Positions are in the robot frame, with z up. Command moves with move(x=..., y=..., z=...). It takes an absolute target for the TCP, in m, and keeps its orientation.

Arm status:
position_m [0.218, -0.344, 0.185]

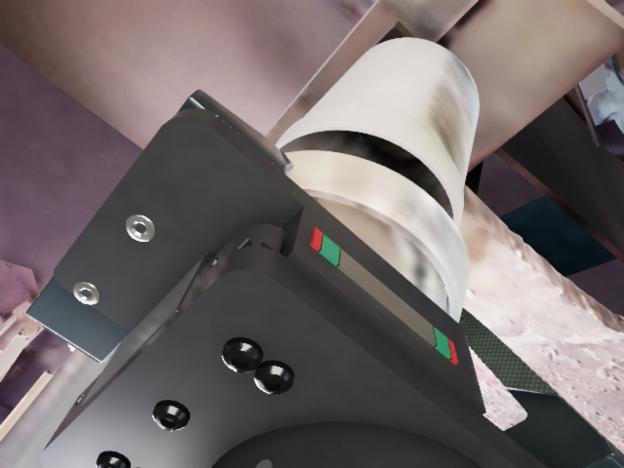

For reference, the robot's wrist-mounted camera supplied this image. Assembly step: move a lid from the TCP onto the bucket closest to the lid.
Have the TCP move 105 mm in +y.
move(x=0.218, y=-0.239, z=0.185)
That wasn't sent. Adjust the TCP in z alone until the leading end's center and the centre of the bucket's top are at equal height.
move(x=0.218, y=-0.344, z=0.154)
